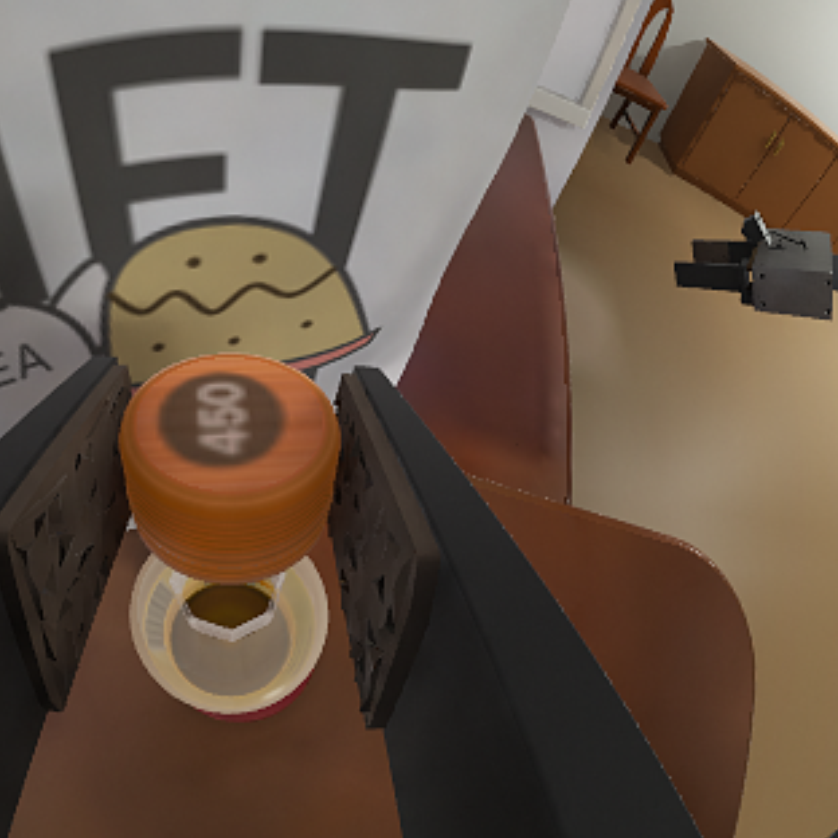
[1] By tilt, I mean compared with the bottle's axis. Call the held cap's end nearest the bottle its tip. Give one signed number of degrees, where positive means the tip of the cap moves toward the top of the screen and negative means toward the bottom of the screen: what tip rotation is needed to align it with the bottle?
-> 15.6
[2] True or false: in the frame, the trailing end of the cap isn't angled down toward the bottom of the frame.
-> True
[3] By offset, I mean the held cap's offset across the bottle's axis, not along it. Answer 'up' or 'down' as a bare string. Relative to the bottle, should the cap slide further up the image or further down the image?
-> down
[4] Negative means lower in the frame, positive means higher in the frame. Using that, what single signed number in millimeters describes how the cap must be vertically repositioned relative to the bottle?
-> -5.1 mm
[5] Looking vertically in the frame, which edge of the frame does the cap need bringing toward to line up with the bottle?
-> The bottom edge
